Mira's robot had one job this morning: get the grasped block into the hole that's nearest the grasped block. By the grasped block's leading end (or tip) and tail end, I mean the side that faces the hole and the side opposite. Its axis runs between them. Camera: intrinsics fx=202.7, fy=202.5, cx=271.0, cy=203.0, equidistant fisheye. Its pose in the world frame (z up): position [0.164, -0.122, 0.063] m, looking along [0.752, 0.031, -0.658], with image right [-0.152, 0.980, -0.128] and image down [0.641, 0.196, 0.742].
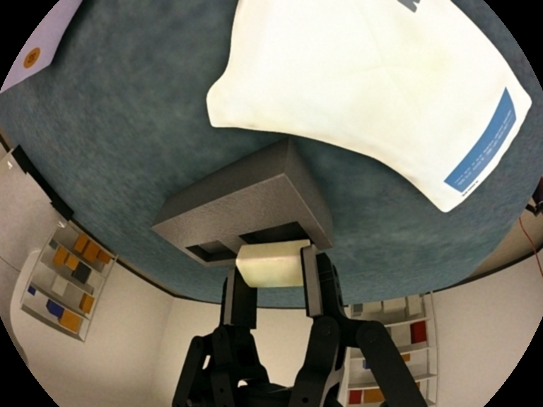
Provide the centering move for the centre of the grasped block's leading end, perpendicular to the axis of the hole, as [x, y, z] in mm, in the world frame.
[1.0, -2.8, 0.0]
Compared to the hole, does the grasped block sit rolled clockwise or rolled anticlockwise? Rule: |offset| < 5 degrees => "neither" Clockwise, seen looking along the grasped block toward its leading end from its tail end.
clockwise
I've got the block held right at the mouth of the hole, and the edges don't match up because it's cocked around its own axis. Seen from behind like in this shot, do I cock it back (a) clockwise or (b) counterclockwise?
b
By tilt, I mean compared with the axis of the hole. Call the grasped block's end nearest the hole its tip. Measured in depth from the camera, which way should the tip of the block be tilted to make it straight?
Toward the camera
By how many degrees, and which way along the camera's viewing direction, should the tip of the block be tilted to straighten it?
18° toward the camera
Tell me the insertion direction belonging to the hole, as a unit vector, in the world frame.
[0.00, 0.00, -1.00]
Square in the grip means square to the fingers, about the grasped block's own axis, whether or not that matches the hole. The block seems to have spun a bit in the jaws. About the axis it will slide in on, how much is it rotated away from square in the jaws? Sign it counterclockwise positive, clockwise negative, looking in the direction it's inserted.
-15°
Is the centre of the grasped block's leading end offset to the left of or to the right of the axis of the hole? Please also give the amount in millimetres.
right, 2.9 mm
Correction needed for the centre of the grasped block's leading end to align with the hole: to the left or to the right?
left
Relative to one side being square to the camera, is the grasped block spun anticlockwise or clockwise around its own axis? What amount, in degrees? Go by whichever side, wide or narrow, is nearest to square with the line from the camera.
anticlockwise, 20 degrees
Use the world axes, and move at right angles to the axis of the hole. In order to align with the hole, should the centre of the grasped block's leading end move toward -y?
yes
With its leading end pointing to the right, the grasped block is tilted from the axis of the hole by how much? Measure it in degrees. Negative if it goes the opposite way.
2
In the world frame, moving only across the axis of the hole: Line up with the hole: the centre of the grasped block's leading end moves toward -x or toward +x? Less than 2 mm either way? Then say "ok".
ok
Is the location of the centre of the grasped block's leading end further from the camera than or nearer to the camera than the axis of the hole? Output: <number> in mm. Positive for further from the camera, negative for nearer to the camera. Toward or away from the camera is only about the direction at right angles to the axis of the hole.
-0.7
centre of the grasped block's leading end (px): x=278, y=255
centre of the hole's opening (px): x=276, y=240
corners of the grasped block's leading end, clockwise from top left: x=242, y=243, x=309, y=237, x=313, y=266, x=253, y=269
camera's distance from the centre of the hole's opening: 13.3 cm
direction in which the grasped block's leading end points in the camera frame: [0.15, -0.50, 0.85]
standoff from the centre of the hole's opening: 11.3 mm
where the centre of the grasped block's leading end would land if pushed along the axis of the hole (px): x=280, y=240
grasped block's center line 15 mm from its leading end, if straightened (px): x=276, y=278
